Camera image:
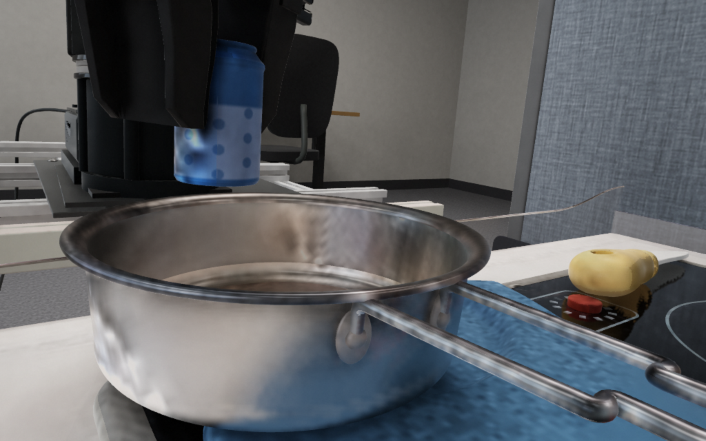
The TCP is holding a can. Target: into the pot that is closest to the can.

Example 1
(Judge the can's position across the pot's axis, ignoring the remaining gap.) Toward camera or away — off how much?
12 mm away from the camera.
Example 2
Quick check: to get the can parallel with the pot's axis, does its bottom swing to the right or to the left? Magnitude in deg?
right, 0.8°
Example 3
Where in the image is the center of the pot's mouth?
[286, 225]
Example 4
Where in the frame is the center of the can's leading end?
[217, 180]
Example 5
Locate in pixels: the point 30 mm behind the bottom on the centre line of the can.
[220, 62]
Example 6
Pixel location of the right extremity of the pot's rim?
[456, 228]
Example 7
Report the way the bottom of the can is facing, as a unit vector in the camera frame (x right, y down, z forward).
[-0.08, 0.98, 0.20]
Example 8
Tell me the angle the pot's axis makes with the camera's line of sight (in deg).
76.8°
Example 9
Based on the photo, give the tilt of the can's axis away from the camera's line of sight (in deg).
82.2°
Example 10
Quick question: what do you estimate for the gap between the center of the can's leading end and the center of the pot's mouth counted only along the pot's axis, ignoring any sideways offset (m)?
0.009 m
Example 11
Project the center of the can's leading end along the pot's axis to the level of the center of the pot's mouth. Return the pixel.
[217, 213]
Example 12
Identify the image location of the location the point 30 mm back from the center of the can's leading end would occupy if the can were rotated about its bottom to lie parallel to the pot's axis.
[218, 62]
